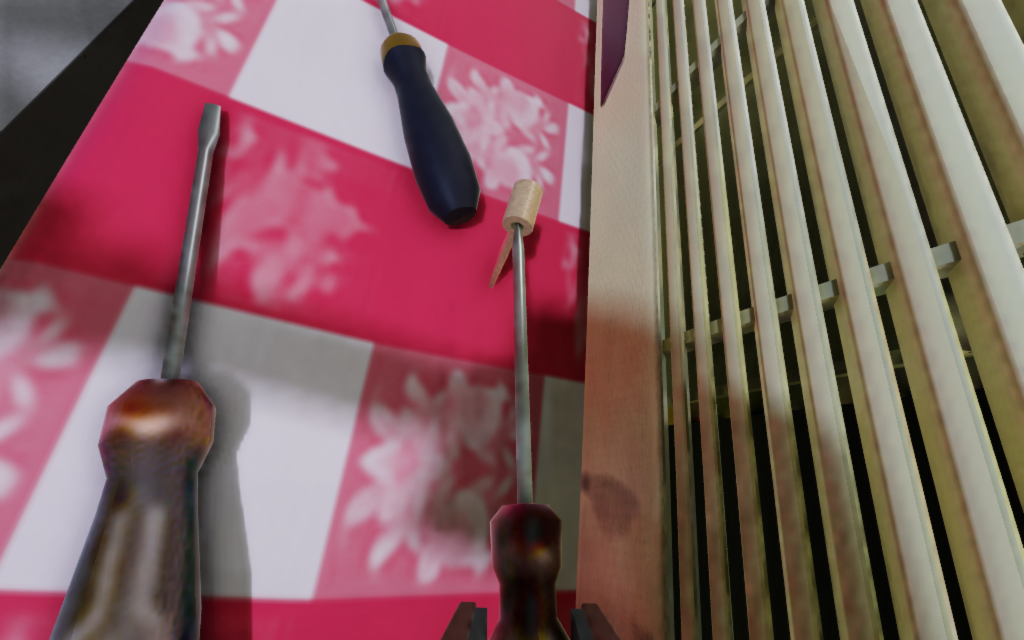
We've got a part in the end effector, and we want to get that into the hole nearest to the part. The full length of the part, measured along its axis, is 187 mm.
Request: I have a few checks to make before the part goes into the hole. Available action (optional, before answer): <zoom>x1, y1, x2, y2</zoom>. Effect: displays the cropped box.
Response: <zoom>460, 190, 560, 290</zoom>
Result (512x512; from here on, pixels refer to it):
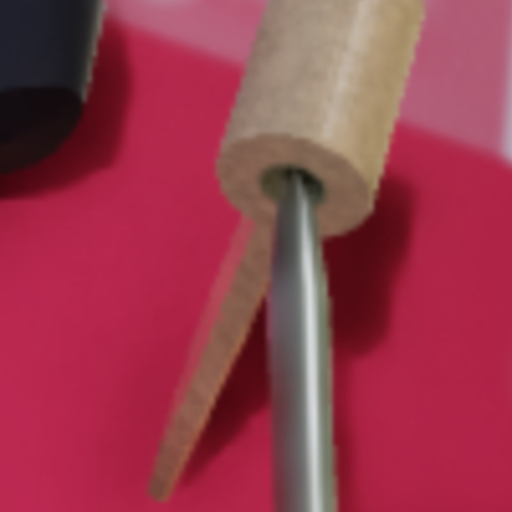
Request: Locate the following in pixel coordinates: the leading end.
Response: (294, 174)
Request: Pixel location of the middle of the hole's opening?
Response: (293, 187)
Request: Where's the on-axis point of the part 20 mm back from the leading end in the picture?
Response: (300, 390)
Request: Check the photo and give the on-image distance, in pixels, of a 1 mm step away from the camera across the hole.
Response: 7.7
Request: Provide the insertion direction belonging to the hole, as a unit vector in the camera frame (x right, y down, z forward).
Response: [0.24, -0.88, 0.42]
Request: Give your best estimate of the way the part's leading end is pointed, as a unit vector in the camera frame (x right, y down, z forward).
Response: [-0.02, -0.90, 0.43]
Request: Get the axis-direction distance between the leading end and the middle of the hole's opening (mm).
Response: 0 mm
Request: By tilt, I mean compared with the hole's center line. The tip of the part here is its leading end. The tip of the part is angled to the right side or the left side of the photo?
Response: It is angled to the left side.
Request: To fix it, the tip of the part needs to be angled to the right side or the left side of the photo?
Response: It needs to be angled to the right side.
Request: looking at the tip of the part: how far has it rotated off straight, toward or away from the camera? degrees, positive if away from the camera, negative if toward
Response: +3°
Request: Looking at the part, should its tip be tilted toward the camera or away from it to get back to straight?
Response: toward
